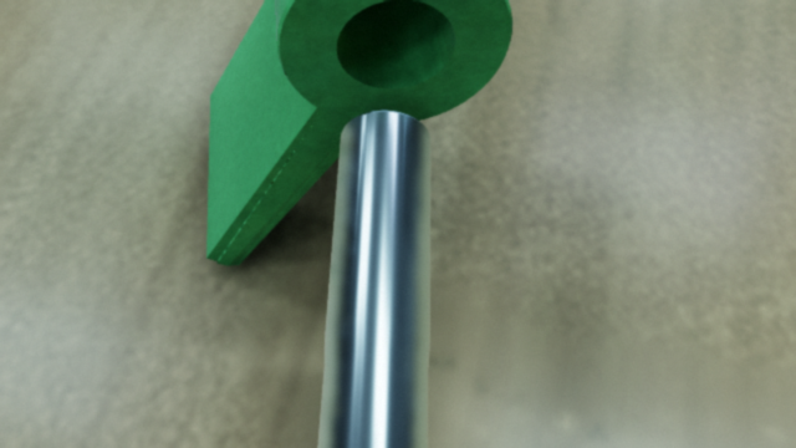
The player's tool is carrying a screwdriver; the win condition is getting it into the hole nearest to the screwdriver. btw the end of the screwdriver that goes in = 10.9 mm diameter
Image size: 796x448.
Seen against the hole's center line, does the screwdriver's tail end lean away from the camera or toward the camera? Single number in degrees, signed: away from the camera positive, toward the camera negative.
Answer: 1
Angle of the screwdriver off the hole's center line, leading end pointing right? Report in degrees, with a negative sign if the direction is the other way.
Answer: 8
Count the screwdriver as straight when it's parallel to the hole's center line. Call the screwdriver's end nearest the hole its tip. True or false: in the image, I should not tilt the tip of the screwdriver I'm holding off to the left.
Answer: False
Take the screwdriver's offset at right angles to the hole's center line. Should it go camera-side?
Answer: Yes.
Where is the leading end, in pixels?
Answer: (385, 137)
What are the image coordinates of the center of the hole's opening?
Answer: (396, 46)
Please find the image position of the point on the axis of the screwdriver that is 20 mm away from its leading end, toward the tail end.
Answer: (380, 285)
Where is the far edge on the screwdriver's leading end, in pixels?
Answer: (390, 164)
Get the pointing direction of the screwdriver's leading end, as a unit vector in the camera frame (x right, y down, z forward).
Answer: [0.02, -0.84, 0.54]
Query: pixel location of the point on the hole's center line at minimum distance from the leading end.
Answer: (406, 109)
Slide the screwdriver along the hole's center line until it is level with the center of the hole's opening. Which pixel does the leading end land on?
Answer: (377, 75)
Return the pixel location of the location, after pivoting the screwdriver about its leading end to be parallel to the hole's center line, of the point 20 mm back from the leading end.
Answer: (405, 280)
